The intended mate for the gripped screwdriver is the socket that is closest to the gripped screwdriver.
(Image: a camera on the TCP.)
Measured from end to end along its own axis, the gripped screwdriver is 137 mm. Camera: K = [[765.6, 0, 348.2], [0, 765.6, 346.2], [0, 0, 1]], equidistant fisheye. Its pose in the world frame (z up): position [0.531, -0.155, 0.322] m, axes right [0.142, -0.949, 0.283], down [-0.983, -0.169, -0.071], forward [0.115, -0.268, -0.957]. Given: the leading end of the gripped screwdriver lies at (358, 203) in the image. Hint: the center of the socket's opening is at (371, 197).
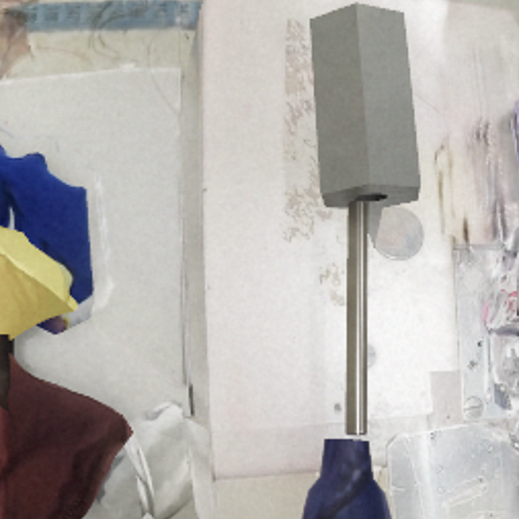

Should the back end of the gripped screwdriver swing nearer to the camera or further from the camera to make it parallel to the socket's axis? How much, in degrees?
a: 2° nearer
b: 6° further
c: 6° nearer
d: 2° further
b
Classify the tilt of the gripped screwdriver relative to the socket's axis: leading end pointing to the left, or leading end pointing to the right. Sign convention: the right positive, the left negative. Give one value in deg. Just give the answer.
+4
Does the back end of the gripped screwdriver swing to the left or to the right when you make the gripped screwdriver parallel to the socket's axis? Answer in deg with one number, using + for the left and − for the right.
-4
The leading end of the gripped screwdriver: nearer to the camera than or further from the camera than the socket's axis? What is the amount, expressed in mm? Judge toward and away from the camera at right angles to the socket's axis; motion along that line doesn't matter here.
1.9 mm further
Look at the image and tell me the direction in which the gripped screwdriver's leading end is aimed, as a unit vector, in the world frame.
[0.99, 0.13, -0.07]
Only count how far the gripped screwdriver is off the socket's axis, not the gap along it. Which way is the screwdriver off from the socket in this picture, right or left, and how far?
Left, 3.0 mm
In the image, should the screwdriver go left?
No
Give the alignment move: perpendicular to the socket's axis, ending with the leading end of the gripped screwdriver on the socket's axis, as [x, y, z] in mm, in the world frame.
[0.5, -2.2, 2.8]
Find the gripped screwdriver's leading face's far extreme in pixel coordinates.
(358, 206)
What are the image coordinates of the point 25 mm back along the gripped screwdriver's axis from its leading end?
(358, 311)
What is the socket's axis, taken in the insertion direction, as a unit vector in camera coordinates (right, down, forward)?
[-0.07, -1.00, 0.05]
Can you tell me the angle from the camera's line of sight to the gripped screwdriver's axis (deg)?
71
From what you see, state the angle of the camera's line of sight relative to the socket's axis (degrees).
76
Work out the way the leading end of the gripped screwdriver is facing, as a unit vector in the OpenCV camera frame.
[0.00, -0.99, 0.15]
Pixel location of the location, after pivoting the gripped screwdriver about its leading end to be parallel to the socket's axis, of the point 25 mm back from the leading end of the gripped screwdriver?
(365, 312)
